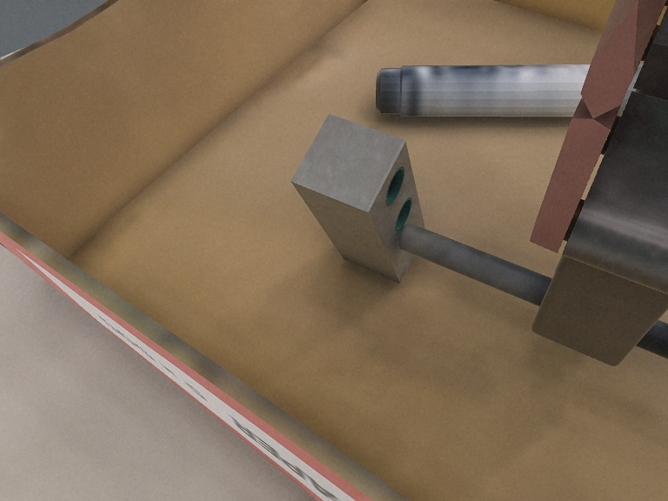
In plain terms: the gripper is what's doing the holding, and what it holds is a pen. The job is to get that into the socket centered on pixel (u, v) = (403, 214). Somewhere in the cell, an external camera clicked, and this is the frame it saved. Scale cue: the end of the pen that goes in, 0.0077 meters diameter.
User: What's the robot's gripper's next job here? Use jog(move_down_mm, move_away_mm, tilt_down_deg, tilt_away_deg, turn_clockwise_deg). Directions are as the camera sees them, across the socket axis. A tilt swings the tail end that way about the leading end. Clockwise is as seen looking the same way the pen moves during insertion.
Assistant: jog(-5.2, -4.5, 0, -1, 0)

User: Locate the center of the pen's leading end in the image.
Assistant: (402, 234)

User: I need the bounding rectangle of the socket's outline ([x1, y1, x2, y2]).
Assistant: [396, 199, 411, 229]

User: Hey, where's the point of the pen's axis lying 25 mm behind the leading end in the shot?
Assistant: (489, 269)

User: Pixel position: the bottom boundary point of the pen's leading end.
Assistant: (396, 248)

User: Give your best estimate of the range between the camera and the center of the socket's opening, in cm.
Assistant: 15.3 cm

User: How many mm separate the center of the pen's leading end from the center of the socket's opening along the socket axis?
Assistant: 1 mm

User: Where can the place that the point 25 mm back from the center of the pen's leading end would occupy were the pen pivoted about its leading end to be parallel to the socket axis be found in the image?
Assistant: (489, 270)

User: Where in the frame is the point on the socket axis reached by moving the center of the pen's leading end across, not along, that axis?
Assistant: (405, 215)

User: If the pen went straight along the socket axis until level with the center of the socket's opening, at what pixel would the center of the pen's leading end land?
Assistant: (400, 234)
